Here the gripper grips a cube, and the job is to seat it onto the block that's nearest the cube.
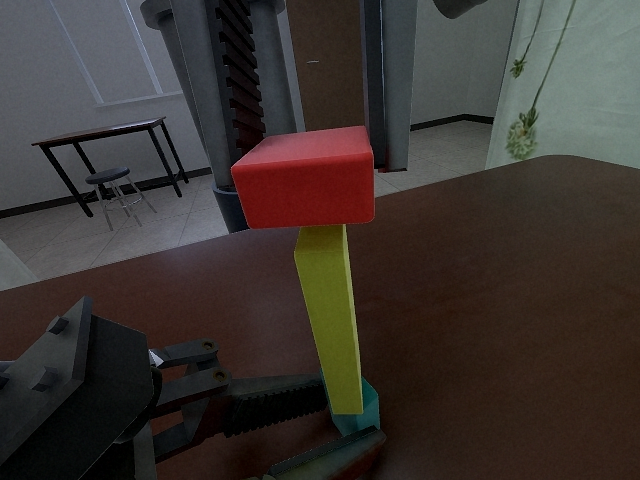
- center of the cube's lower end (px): (316, 200)
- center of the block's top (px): (321, 224)
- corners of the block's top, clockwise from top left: (304, 205), (343, 202), (343, 249), (292, 252)
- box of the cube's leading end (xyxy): [246, 176, 375, 232]
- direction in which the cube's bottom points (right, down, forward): [0.13, 0.83, 0.54]
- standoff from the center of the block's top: 9.3 mm
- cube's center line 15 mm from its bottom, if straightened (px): (307, 143)
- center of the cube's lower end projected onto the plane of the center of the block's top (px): (320, 229)
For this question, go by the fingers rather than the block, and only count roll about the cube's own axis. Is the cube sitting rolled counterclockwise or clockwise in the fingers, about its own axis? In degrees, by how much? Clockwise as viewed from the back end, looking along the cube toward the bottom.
clockwise, 0.7 degrees
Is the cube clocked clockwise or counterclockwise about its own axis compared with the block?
clockwise
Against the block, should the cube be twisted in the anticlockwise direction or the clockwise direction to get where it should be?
anticlockwise
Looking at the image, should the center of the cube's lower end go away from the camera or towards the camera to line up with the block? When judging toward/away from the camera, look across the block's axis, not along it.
away
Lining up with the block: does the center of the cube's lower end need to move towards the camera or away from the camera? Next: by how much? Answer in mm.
away, 3.3 mm
